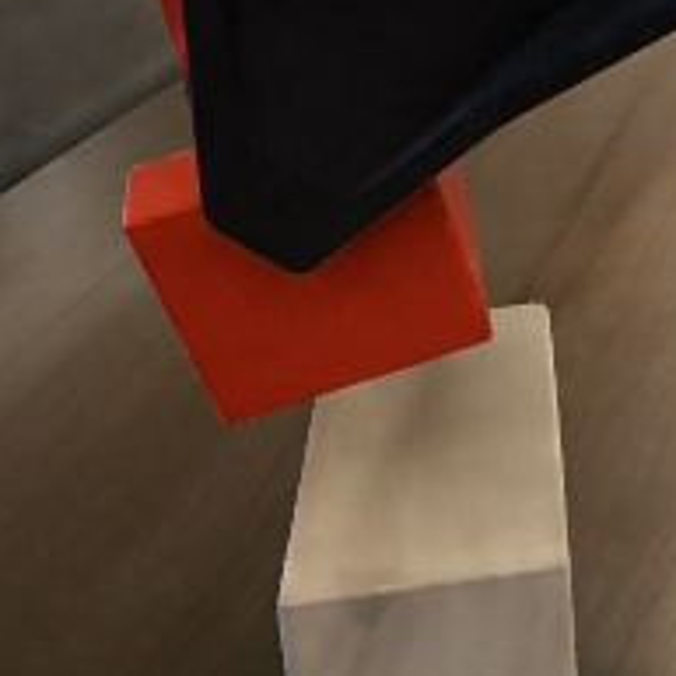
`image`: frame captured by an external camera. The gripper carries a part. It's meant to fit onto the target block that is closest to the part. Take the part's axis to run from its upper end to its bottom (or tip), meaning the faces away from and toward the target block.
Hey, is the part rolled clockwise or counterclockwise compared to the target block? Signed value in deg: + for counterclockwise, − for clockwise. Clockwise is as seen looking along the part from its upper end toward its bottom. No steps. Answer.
3
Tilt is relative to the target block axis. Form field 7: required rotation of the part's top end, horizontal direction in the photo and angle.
Right, 12°
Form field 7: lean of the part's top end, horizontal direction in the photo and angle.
Left, 12°
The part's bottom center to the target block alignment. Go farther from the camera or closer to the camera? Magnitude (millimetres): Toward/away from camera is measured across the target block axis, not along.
closer, 14.1 mm
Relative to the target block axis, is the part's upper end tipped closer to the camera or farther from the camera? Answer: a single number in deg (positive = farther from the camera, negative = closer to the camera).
-16
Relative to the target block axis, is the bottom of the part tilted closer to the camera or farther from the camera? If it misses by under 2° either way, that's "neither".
farther
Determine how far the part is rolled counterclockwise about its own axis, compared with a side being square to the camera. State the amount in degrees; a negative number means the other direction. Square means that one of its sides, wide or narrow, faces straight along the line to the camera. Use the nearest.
-12
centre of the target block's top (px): (431, 427)
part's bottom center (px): (347, 212)
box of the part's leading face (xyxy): [222, 43, 495, 431]
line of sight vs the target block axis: 61°
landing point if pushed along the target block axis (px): (371, 382)
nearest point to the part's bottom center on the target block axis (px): (409, 249)
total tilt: 20°
